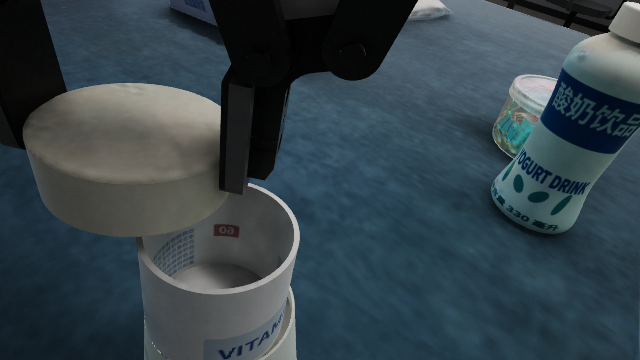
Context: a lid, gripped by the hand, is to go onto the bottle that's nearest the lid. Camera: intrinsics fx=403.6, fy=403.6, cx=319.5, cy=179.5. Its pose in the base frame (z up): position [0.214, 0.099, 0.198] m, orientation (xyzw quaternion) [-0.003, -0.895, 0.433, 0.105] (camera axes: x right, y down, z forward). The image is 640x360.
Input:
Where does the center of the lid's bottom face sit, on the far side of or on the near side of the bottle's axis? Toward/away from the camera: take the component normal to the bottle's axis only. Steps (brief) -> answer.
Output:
Lower end at [143, 177], bottle at [221, 227]
Gap along the axis ≈ 7.8 mm
Pushed straight on, it lands at [145, 196]
Its miss has a component of 35.3 px to the far side
Scale that way ≈ 2.2 px/mm
Offset = 35.3 / 2.2 = 16.0 mm
Answer: far side
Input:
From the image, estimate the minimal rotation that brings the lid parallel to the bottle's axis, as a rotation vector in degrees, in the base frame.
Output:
[-3, 1, 0]
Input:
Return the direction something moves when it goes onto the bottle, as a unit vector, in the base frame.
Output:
[0.00, 0.00, -1.00]
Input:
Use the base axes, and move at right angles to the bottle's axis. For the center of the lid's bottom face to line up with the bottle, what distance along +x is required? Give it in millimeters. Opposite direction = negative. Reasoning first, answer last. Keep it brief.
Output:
Move right ≈ 22.4 mm, along [-0.98, -0.18, 0.00]
Move to the far side ≈ -16.1 mm, along [0.18, -0.98, 0.00]
x: 22.4 × -0.98 + -16.1 × 0.18 = -24.8 mm
Answer: -24.8
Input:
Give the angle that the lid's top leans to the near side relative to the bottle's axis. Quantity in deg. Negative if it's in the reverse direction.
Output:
-3
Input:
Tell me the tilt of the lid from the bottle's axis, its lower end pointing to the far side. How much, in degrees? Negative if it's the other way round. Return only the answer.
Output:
-3
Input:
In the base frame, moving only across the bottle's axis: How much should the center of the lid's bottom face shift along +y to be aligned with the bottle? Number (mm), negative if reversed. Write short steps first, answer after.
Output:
Move right ≈ 22.4 mm, along [-0.98, -0.18, 0.00]
Move to the far side ≈ -16.1 mm, along [0.18, -0.98, 0.00]
y: 22.4 × -0.18 + -16.1 × -0.98 = 11.7 mm
Answer: 11.7
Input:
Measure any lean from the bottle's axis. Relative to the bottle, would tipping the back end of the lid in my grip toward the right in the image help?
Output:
No
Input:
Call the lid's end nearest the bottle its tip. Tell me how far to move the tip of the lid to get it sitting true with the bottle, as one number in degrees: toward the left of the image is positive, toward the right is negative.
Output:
-2°
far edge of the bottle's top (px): [215, 178]
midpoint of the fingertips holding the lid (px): [140, 142]
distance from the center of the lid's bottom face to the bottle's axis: 27.6 mm
